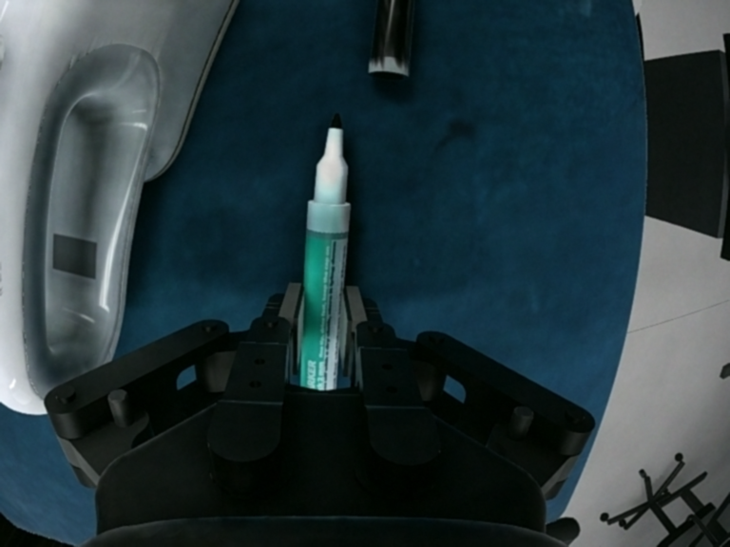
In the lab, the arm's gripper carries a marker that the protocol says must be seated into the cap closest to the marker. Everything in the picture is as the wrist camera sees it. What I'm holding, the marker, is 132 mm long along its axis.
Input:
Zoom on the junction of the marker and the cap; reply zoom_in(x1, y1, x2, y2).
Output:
zoom_in(240, 20, 460, 240)
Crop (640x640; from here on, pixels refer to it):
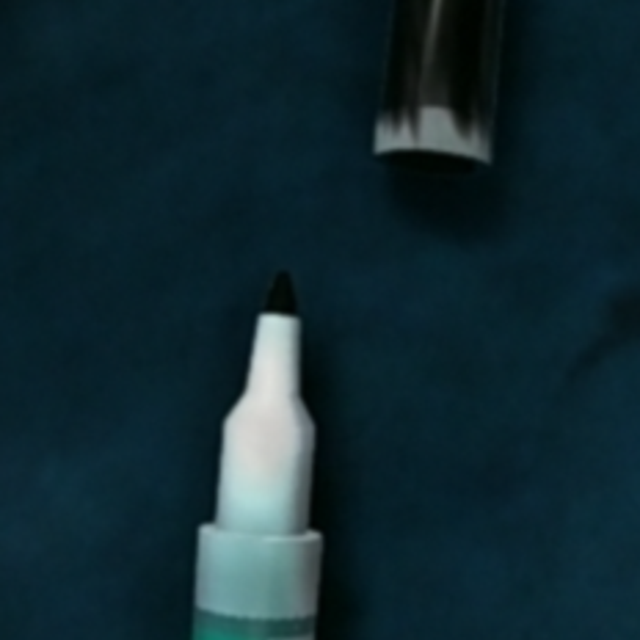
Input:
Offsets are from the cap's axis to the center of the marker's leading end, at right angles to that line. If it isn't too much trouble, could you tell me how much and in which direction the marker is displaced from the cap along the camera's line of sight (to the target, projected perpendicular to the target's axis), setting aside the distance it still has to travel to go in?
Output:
6 mm toward the camera
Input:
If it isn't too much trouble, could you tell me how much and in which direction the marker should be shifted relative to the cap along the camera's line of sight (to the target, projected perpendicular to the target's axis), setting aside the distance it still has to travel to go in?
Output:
6 mm away from the camera
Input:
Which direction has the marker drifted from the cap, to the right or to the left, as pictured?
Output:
It has drifted to the left.
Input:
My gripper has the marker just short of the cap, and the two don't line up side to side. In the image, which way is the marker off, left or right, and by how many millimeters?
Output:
Left, 18 mm
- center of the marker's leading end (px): (283, 272)
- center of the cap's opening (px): (431, 164)
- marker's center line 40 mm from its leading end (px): (257, 575)
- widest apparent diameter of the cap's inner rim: 93 px
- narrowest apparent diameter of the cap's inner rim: 20 px
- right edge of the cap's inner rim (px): (477, 169)
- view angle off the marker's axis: 83°
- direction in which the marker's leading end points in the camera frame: [0.09, -0.95, -0.29]
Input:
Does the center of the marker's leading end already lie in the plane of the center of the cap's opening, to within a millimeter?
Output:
no
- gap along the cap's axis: 1.8 cm
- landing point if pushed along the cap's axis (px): (297, 141)
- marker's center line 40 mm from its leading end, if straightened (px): (257, 574)
